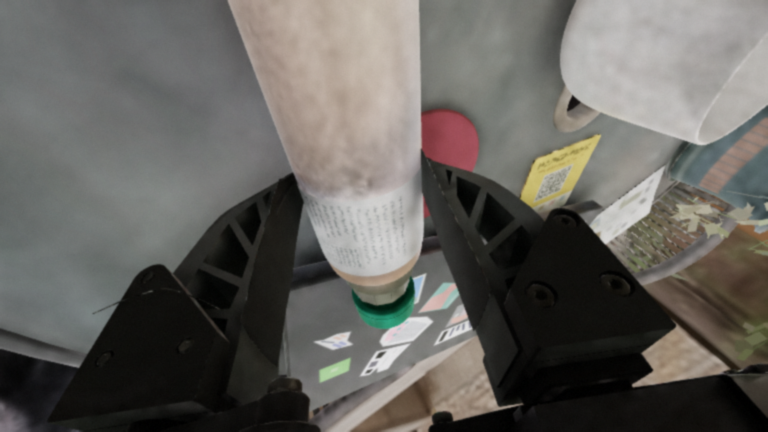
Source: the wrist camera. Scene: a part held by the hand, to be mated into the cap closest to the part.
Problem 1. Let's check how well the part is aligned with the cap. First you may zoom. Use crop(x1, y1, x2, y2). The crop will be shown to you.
crop(270, 30, 610, 370)
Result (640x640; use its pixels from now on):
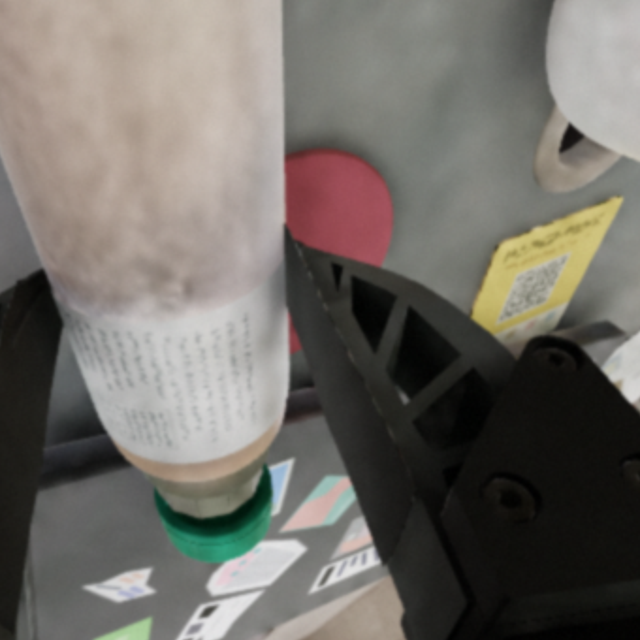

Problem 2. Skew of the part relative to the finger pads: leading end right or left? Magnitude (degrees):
1° right

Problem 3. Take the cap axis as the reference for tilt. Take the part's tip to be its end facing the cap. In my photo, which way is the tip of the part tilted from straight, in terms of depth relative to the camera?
Away from the camera

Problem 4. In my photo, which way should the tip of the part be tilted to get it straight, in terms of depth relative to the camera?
Toward the camera

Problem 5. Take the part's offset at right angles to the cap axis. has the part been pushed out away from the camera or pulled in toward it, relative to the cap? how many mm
pulled in toward the camera, 2.9 mm

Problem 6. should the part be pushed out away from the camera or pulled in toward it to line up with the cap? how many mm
pushed out away from the camera, 2.9 mm

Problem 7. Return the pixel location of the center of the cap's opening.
(212, 483)

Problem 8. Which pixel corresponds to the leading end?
(208, 469)

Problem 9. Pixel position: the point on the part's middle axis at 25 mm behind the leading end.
(198, 419)

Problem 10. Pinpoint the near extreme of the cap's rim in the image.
(220, 527)

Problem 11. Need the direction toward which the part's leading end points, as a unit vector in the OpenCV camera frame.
[0.11, 0.74, 0.67]

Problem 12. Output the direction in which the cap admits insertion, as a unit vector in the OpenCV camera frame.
[0.11, 0.77, 0.63]

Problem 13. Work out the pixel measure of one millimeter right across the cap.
2.9

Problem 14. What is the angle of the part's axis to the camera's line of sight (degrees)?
36

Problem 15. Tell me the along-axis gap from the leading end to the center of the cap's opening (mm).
11.4

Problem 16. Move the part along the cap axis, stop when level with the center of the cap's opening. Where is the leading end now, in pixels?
(212, 491)
